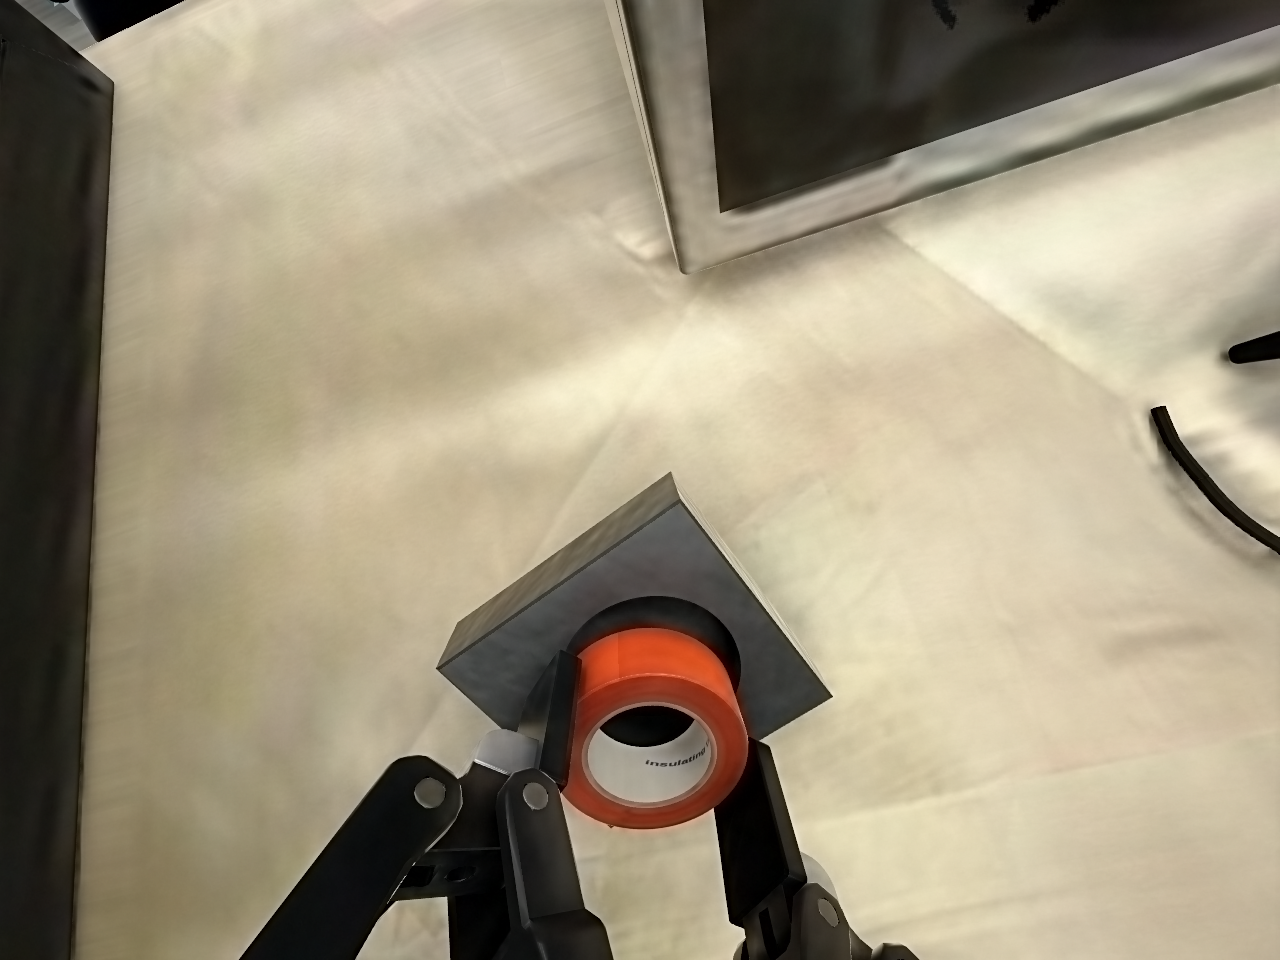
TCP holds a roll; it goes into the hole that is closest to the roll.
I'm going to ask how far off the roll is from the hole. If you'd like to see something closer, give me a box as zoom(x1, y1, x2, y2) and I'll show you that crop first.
zoom(410, 430, 770, 790)
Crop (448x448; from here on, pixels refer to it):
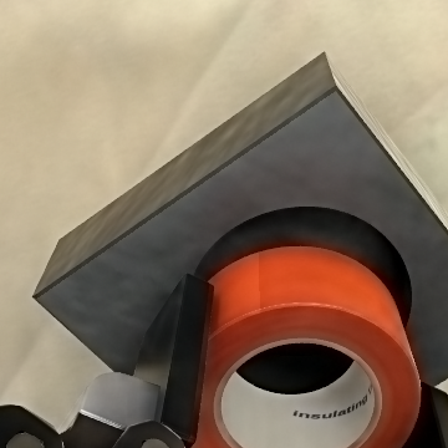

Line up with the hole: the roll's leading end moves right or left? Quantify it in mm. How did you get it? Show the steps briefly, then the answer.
Leading end at (292, 340), hole at (301, 304)
Gap along the axis ≈ 3.9 mm
Pushed straight in, it lands at (291, 328)
Its miss has a component of 12.4 px left
Scale that way ≈ 4.14 px/mm
Offset = 12.4 / 4.14 = 3.0 mm
Final answer: 3.0 mm right

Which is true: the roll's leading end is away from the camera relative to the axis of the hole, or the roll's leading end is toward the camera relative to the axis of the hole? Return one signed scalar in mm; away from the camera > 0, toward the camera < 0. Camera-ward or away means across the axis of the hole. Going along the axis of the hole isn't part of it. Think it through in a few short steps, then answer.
Leading end at (292, 340), hole at (301, 304)
Gap along the axis ≈ 3.9 mm
Pushed straight in, it lands at (291, 328)
Its miss has a component of 22.2 px away from the camera
Scale that way ≈ 3.37 px/mm
Offset = 22.2 / 3.37 = 6.6 mm
Final answer: 6.6

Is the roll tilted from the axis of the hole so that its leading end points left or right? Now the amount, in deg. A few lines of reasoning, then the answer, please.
Leading end at (292, 340)
10 mm back along its center line: (295, 372)
If it were straight, that would be at (295, 372)
The difference has a component of 0.4 px right
At about 4.49 px/mm, that's 0.4 / 4.49 = 0.1 mm
Its tail end leans asin(0.1 / 10) = 1° that way, so its leading end points left
Final answer: 1° left

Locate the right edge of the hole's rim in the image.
(413, 293)

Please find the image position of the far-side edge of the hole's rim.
(309, 392)

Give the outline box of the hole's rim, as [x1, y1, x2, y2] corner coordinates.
[188, 207, 411, 391]

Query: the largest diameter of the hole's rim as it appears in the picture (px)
224

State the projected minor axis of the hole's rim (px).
184

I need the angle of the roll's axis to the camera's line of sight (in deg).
42

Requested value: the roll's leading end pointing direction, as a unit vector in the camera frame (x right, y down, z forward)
[-0.06, -0.32, 0.94]
